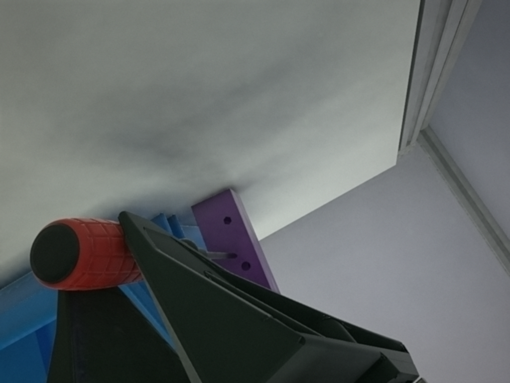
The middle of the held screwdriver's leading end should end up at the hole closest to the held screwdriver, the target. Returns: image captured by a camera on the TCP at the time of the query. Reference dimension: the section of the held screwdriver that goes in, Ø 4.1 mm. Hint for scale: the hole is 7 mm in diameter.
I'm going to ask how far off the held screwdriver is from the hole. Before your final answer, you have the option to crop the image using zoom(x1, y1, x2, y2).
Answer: zoom(180, 200, 280, 300)
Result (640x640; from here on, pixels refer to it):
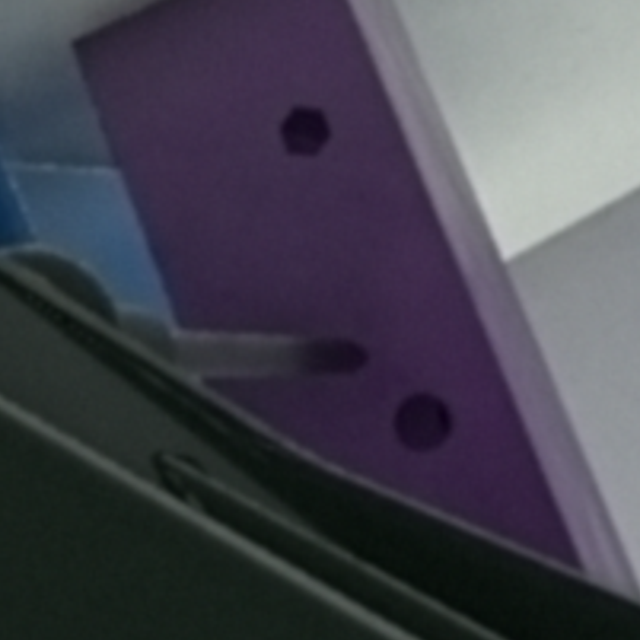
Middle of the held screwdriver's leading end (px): (362, 357)
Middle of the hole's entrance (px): (422, 422)
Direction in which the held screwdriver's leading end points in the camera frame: [0.26, 0.19, 0.95]
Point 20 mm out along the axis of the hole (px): (384, 430)
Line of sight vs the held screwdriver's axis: 18.3°
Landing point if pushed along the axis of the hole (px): (367, 357)

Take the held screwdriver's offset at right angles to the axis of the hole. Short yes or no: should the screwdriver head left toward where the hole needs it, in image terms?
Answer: No

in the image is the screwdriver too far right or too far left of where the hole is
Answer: too far left

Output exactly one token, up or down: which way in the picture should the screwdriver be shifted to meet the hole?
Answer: down

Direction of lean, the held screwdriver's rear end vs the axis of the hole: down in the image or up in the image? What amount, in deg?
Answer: Up, 1.1°
